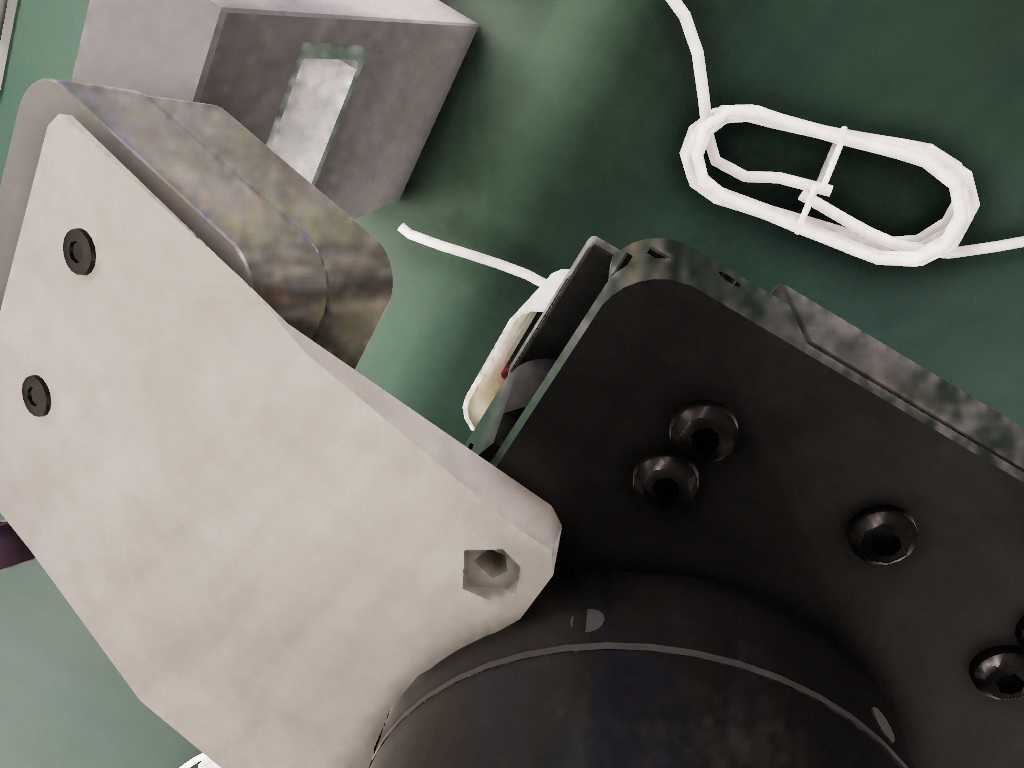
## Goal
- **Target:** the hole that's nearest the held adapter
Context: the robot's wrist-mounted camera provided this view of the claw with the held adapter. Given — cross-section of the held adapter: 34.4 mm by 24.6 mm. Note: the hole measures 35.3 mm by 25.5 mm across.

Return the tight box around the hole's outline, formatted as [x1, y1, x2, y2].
[244, 56, 361, 220]

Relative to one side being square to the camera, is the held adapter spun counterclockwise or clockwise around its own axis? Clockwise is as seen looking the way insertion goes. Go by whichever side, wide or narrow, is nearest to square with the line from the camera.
Counterclockwise

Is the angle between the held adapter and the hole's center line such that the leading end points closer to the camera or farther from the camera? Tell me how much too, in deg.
Closer, 1°

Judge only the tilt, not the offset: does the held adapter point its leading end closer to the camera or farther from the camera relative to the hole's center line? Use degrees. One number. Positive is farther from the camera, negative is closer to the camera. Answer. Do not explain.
-1

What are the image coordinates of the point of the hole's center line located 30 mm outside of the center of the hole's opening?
[425, 211]

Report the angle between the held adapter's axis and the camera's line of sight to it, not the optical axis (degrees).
86°

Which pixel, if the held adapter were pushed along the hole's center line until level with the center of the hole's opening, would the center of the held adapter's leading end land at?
[272, 190]

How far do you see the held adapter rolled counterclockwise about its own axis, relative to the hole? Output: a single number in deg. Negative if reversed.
7

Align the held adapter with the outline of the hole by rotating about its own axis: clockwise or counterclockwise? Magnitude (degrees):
Clockwise, 7°

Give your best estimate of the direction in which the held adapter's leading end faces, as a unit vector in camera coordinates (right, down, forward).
[-0.85, -0.53, 0.02]

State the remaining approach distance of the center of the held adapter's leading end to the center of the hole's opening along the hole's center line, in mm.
57.8 mm

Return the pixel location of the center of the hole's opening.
[304, 136]
